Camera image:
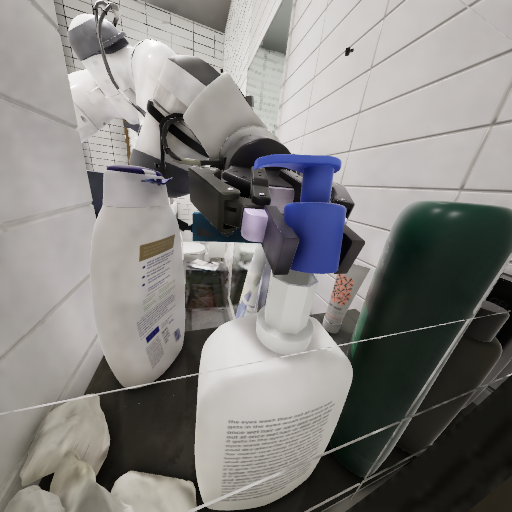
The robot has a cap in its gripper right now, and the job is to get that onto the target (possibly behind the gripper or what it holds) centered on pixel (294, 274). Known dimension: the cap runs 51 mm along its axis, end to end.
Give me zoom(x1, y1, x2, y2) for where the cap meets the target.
zoom(210, 150, 410, 350)
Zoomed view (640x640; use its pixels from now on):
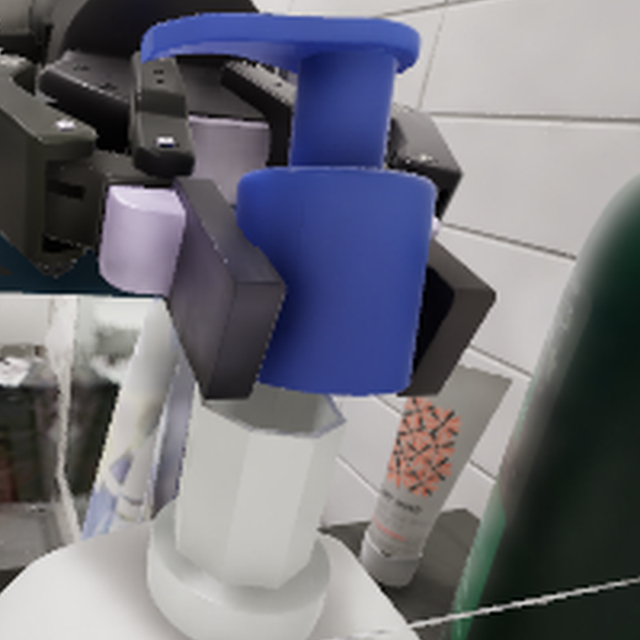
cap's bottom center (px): (311, 370)
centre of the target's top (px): (269, 399)
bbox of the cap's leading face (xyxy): [220, 350, 409, 397]
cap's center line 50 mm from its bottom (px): (348, 48)
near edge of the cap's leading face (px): (307, 394)
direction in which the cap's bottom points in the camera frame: [-0.06, 0.98, 0.20]
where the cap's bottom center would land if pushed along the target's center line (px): (305, 395)
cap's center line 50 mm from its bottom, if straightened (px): (389, 37)
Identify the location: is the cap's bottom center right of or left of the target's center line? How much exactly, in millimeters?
right, 5.6 mm
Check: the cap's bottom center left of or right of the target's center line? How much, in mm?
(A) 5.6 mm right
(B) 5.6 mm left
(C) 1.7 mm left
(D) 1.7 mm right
A
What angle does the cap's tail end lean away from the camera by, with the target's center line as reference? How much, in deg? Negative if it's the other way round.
7.9
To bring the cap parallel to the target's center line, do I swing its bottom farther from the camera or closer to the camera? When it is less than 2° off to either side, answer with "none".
farther
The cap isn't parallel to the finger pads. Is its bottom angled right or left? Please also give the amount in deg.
left, 0.4°
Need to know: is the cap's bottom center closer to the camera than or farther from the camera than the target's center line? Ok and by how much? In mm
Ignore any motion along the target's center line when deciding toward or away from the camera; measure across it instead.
farther, 4.9 mm
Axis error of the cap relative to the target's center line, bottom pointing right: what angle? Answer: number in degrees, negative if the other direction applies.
6.0
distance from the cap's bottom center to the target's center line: 7.4 mm
